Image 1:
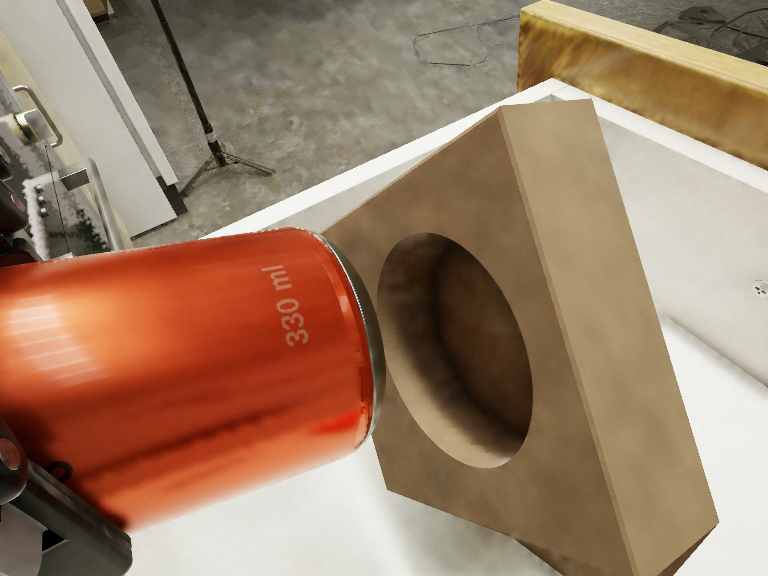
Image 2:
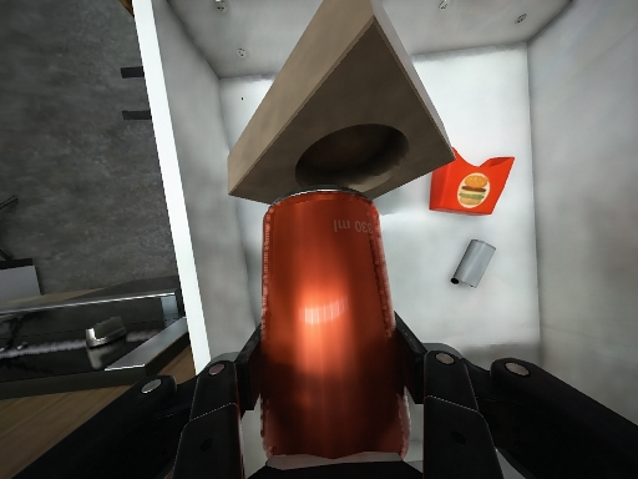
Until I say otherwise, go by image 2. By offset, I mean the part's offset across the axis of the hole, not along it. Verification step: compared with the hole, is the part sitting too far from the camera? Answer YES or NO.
YES
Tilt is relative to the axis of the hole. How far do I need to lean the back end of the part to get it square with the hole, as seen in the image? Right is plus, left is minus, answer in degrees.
4°
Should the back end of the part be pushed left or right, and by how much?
Right, 4°
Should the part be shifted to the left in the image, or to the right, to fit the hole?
It should be shifted to the right.
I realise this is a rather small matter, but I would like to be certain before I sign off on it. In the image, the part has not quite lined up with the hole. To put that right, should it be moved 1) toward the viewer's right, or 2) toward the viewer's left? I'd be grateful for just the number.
1
